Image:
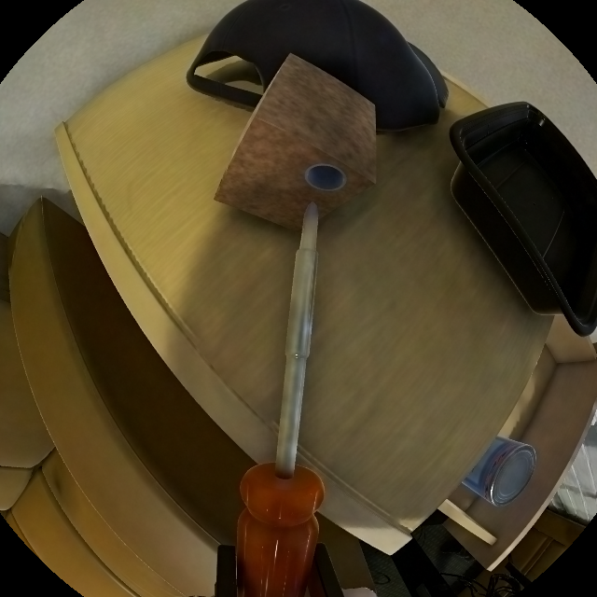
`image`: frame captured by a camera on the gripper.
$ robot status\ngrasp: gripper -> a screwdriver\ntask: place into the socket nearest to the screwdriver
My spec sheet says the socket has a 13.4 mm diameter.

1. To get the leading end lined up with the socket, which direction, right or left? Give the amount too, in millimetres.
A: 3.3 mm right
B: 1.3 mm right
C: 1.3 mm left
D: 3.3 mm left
A
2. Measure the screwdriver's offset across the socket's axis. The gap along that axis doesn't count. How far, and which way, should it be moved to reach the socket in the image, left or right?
3.3 mm right
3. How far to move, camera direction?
9.8 mm toward the camera.
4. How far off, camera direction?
9.8 mm too far from the camera.
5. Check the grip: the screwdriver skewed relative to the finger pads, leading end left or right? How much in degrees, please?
right, 1 degree
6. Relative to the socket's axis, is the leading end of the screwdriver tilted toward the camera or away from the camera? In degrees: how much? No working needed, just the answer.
0 degrees
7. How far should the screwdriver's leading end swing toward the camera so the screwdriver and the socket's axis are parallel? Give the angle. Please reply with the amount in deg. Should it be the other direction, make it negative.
0
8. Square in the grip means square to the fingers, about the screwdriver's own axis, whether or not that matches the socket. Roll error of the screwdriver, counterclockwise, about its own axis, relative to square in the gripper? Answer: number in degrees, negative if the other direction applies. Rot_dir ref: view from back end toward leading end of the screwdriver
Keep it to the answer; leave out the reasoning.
-3
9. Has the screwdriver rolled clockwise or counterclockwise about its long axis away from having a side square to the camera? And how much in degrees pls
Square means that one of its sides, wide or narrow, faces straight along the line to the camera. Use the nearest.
clockwise, 14 degrees
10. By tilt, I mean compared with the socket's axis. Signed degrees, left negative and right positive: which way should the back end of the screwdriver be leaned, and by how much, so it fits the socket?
-4°
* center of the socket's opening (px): [325, 178]
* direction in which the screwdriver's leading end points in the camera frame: [0.10, -0.97, 0.22]
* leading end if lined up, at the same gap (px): [323, 188]
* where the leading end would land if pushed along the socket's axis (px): [314, 192]
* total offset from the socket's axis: 10.3 mm
